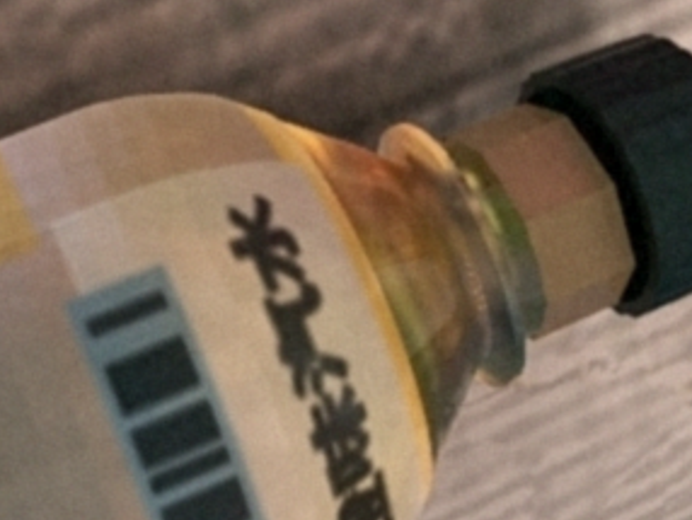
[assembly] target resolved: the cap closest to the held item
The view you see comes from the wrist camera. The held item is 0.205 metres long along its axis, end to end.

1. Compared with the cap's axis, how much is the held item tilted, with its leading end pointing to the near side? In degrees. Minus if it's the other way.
-1

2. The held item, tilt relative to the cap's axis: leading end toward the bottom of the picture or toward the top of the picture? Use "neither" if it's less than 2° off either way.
neither

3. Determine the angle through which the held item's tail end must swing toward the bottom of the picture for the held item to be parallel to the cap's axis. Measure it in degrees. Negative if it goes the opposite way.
-1

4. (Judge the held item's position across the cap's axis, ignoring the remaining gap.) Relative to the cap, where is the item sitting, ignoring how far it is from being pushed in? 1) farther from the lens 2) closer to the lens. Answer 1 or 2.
1

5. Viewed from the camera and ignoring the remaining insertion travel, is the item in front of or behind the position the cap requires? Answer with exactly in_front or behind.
behind
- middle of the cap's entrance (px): (582, 194)
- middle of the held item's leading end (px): (570, 202)
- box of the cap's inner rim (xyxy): [523, 85, 648, 302]
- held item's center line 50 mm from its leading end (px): (190, 365)
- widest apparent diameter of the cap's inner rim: 234 px
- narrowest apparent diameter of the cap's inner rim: 90 px
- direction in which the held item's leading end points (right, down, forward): [0.91, -0.36, 0.21]

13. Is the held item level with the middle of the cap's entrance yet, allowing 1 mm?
yes
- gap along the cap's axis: 1 mm
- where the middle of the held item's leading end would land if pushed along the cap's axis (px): (576, 199)
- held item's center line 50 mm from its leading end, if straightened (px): (186, 357)
